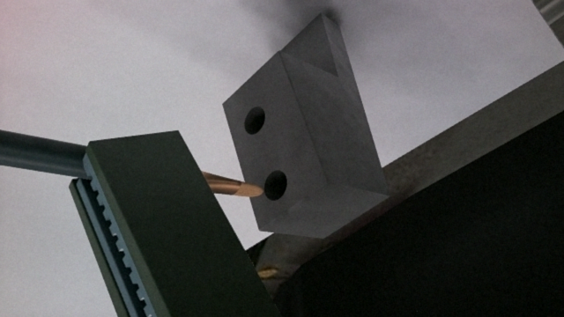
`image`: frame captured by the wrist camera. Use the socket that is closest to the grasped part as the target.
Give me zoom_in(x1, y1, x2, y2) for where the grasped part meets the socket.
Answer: zoom_in(190, 160, 300, 270)
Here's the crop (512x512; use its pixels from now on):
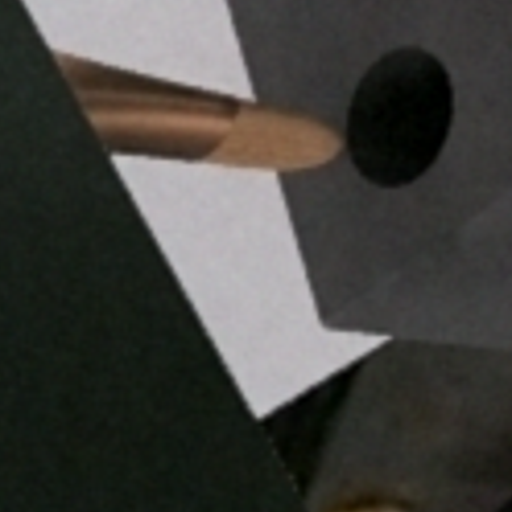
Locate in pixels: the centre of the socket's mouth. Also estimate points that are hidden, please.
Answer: [398, 117]
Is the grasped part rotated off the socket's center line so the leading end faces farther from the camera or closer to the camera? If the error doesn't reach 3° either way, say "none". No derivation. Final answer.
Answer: closer
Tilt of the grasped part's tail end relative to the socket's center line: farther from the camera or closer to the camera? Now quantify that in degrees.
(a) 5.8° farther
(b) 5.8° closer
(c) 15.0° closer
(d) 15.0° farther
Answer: d
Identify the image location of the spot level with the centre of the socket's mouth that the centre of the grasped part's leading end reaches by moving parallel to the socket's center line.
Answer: [393, 161]
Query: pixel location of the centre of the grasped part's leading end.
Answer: [337, 150]
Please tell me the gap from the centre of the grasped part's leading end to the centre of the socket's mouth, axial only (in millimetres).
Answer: 5 mm
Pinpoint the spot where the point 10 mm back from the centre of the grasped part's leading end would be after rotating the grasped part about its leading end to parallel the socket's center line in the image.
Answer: [215, 128]
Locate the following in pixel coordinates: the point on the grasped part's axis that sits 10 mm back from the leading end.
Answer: [191, 125]
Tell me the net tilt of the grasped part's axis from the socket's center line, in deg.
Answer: 15.0°
